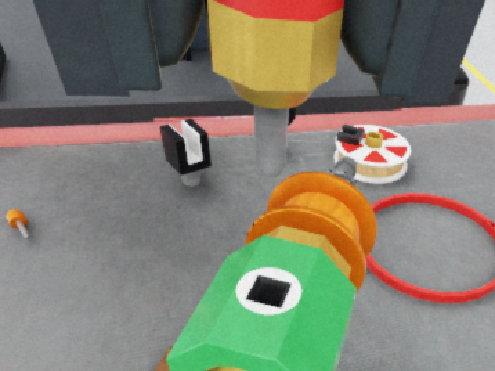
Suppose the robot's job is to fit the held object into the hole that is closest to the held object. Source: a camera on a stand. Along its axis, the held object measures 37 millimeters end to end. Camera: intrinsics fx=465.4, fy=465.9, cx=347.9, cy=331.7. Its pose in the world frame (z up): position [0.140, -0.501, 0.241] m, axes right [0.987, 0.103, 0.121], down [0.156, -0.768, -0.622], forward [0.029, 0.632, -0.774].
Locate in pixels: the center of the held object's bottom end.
(270, 172)
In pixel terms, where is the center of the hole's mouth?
(269, 290)
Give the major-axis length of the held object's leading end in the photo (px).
29 px
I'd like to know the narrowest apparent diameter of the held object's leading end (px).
17 px
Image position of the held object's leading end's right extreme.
(284, 173)
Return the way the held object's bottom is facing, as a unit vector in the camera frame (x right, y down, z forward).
[-0.15, 0.60, 0.79]
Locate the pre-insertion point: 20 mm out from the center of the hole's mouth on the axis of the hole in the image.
(267, 207)
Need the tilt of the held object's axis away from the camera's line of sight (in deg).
56°
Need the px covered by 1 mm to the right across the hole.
5.0
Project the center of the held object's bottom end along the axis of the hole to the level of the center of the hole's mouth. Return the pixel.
(271, 280)
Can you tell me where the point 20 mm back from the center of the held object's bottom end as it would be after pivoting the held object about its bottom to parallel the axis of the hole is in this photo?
(268, 35)
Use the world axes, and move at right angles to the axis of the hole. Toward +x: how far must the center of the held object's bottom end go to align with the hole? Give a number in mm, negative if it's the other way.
0
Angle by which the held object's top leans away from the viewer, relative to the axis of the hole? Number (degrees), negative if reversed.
-2
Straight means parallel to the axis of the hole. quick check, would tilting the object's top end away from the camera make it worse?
no
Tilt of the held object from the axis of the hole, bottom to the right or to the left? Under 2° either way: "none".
none
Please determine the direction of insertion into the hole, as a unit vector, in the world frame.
[0.00, 0.00, -1.00]
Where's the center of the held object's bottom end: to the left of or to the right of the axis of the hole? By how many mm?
0 mm
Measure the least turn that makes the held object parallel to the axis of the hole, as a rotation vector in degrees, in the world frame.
[-1, -2, 0]
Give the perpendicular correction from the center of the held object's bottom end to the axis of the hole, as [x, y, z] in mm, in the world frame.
[0.1, -2.8, 0.0]
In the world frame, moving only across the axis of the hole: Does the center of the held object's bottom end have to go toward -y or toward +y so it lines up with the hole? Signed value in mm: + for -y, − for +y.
3
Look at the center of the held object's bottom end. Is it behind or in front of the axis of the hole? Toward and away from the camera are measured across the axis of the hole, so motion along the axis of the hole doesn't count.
behind
